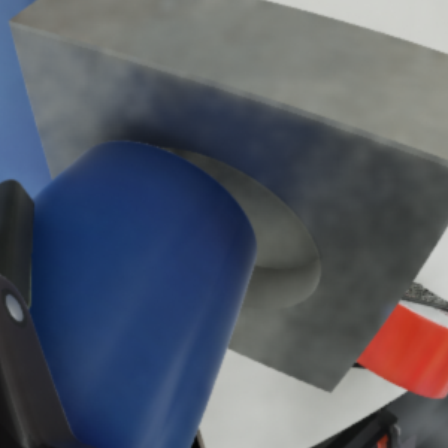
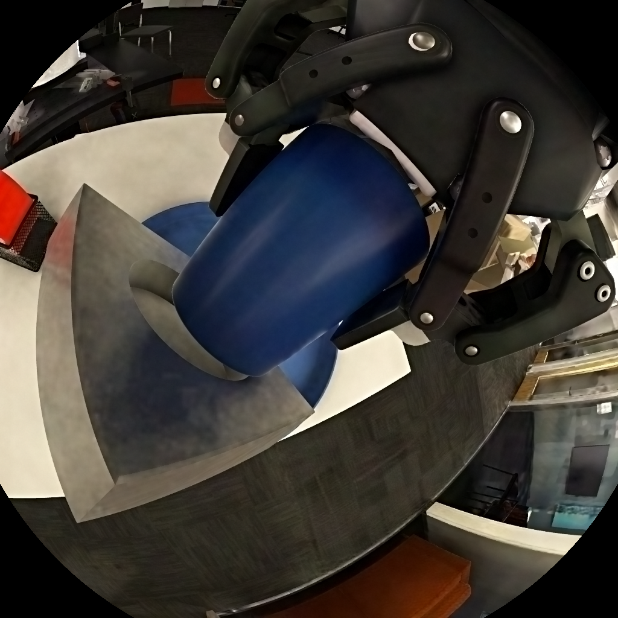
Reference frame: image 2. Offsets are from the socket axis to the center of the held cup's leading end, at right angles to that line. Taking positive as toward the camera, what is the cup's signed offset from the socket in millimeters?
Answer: -8 mm

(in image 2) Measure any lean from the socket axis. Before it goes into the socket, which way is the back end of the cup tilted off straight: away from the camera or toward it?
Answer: The back end is tilted 3° toward the camera.

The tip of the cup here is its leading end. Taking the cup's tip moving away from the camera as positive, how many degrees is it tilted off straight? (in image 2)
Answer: 3°

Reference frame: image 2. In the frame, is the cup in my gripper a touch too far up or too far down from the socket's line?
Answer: down

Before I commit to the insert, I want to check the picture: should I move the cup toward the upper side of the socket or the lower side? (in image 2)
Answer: Move it toward the upper side in the picture.
